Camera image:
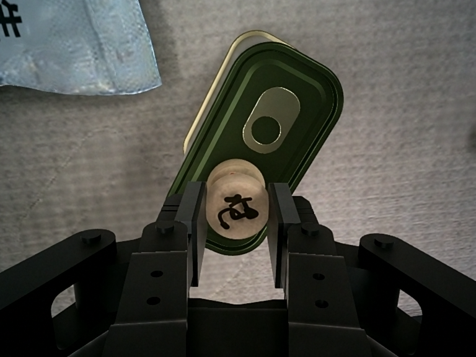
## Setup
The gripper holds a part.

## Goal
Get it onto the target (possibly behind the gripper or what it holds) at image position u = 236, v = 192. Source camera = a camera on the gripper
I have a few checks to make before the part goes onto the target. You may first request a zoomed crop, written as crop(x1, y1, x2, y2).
crop(160, 110, 290, 240)
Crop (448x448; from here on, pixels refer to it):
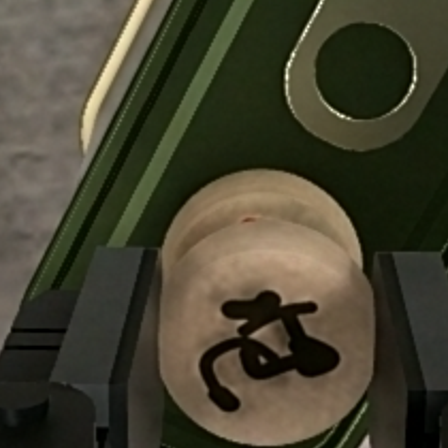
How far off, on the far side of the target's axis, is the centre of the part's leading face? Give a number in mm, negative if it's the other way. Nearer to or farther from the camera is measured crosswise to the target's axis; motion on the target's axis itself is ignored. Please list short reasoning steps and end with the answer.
Leading end at (266, 312), target at (262, 286)
Gap along the axis ≈ 12.3 mm
Pushed straight on, it lands at (264, 269)
Its miss has a component of 16.0 px closer to the camera
Scale that way ≈ 7.65 px/mm
Offset = 16.0 / 7.65 = 2.1 mm
So: -2.1
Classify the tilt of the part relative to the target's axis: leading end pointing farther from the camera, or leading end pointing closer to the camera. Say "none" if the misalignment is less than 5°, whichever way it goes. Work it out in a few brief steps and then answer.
If it were straight, the part would be seen about 25° from end-on
It's seen about 26° from end-on
Its rear end leans 26 - 25 = 1° farther from the camera, so its leading end points closer to the camera
So: none
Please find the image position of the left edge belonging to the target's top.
(164, 291)
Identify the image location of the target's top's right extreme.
(359, 280)
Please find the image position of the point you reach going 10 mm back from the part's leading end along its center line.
(266, 354)
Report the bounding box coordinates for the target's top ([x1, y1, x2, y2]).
[165, 194, 359, 371]
